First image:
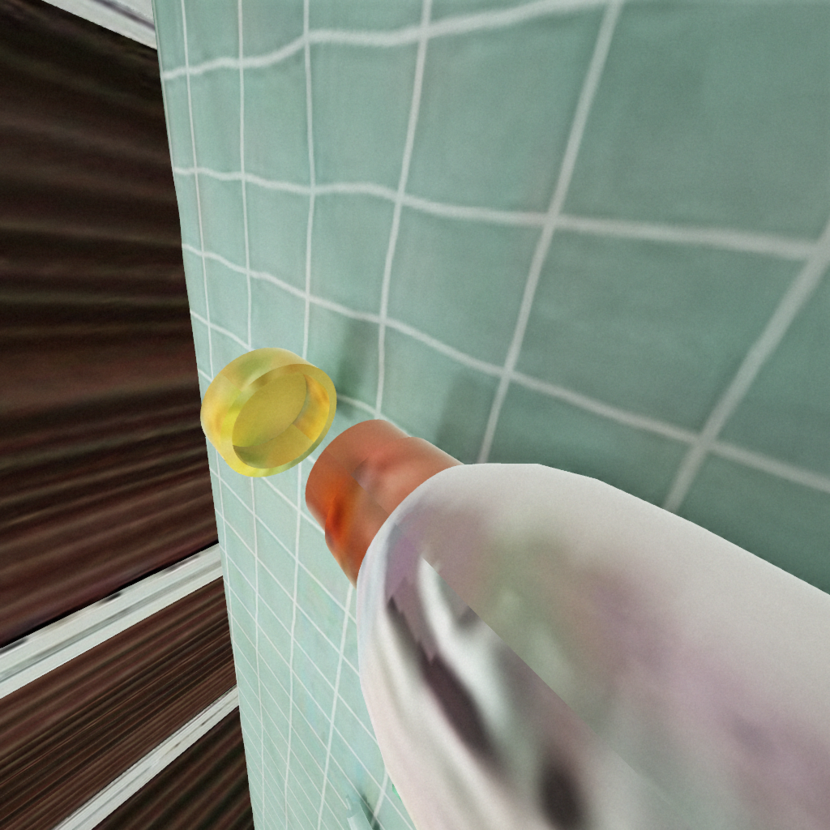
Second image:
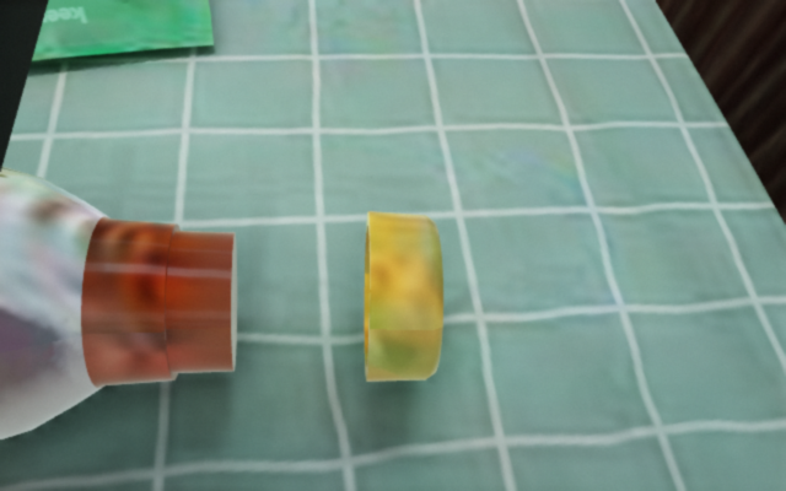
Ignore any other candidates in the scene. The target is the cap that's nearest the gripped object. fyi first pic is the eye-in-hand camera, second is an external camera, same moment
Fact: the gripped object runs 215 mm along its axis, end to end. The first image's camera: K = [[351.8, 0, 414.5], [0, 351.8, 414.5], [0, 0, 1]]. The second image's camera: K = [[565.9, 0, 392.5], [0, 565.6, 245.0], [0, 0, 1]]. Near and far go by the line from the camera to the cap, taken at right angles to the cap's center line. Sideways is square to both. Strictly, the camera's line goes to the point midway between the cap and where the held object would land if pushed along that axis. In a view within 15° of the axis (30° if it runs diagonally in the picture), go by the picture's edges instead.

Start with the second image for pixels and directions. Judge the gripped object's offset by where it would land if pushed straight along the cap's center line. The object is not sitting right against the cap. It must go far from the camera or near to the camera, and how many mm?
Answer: Near to the camera, by 2.6 mm.

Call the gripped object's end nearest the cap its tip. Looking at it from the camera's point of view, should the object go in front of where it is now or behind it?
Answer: front

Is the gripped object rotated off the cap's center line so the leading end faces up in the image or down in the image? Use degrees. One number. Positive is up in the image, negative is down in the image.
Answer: 1

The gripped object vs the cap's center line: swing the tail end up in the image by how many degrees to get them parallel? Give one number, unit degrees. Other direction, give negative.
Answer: 1

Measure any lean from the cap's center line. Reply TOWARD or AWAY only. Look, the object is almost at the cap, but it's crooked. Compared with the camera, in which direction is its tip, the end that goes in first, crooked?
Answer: AWAY
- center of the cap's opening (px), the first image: (285, 422)
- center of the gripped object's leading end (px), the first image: (358, 472)
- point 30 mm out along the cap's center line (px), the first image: (343, 471)
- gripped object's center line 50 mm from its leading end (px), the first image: (496, 597)
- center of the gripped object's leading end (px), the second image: (235, 301)
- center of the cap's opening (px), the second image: (367, 295)
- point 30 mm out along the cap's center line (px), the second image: (246, 294)
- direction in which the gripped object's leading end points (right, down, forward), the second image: [0.97, 0.01, 0.25]
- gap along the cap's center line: 33.1 mm
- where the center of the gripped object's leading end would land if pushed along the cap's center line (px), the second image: (366, 301)
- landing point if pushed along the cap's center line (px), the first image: (293, 419)

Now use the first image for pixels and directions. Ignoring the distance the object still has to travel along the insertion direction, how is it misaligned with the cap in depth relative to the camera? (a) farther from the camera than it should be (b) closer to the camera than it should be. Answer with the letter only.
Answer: a

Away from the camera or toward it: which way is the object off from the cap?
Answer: away

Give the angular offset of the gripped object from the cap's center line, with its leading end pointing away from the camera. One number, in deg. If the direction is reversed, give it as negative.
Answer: 9

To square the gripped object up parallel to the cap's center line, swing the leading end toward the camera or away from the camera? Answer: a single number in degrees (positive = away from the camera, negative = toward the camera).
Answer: -9
